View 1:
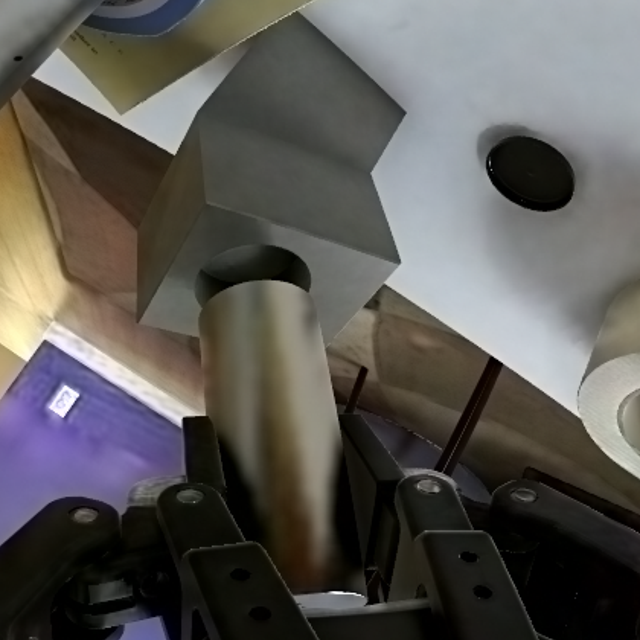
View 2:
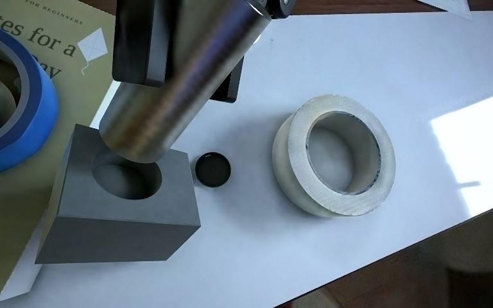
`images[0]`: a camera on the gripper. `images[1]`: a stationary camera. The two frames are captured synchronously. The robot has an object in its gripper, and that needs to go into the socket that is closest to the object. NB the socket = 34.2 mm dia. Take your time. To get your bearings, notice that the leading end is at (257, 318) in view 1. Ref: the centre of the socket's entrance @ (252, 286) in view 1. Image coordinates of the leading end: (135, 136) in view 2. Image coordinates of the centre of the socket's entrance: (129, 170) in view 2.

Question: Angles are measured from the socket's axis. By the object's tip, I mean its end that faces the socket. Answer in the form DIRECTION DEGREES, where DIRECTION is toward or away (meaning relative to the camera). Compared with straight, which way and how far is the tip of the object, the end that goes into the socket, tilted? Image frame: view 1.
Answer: toward 3

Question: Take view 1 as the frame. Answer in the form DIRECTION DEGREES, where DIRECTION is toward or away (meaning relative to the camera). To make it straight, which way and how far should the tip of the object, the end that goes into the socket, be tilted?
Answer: away 3

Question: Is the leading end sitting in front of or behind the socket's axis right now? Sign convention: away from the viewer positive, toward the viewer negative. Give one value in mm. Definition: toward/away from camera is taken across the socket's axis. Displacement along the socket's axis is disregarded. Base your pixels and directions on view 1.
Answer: -7.2
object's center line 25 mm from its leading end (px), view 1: (269, 400)
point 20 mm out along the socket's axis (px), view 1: (260, 341)
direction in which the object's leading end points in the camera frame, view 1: [-0.04, -0.81, 0.58]
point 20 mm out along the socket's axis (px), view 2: (145, 144)
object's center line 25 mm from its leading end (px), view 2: (160, 98)
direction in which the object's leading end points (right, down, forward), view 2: [-0.64, 0.60, 0.48]
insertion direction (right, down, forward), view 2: [-0.60, 0.64, 0.48]
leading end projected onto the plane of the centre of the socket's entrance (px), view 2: (122, 160)
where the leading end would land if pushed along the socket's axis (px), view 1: (251, 269)

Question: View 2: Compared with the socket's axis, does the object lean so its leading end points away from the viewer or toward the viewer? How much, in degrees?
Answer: 1 deg away

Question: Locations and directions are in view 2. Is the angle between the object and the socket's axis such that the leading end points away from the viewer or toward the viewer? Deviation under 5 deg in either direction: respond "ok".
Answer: ok
